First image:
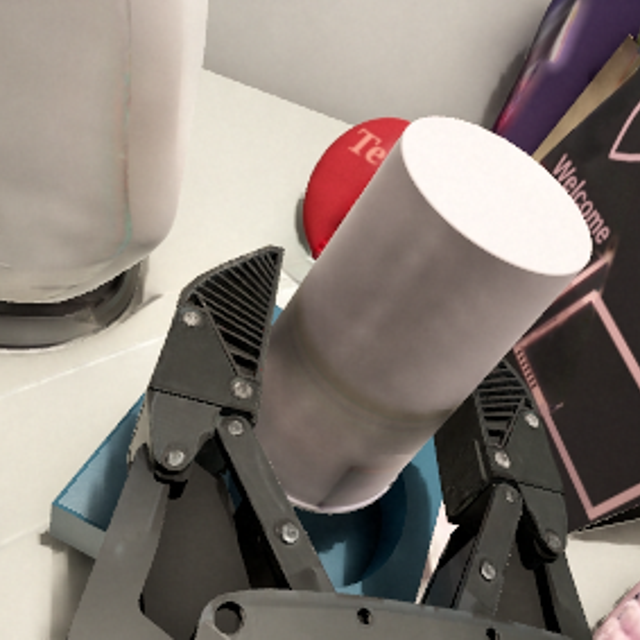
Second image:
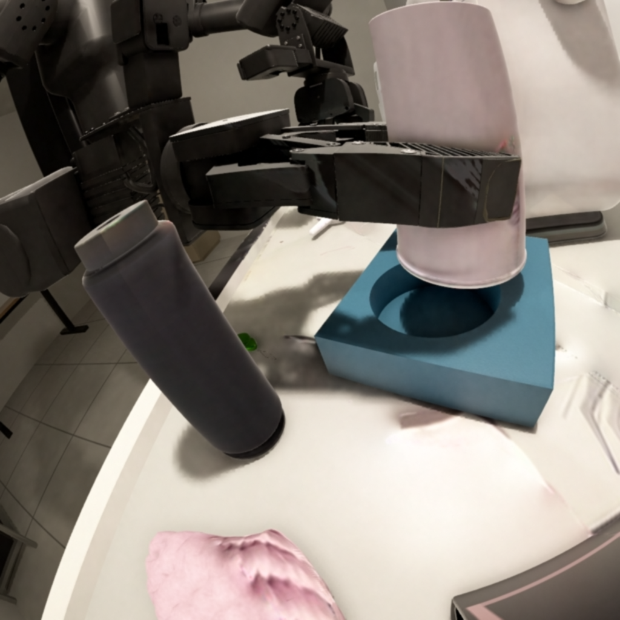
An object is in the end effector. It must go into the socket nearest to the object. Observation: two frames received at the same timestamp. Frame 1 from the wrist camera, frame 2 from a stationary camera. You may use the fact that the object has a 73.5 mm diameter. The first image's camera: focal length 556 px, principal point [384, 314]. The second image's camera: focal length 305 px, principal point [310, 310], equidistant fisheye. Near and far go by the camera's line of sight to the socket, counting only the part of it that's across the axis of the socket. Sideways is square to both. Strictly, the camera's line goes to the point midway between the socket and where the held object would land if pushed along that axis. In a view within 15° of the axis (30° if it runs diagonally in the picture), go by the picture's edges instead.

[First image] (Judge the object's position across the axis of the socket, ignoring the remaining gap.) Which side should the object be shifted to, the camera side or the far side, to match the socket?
The camera side, 9.1 mm.

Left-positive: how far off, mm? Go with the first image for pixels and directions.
17.7 mm

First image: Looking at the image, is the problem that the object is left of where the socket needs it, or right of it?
It's left of it.
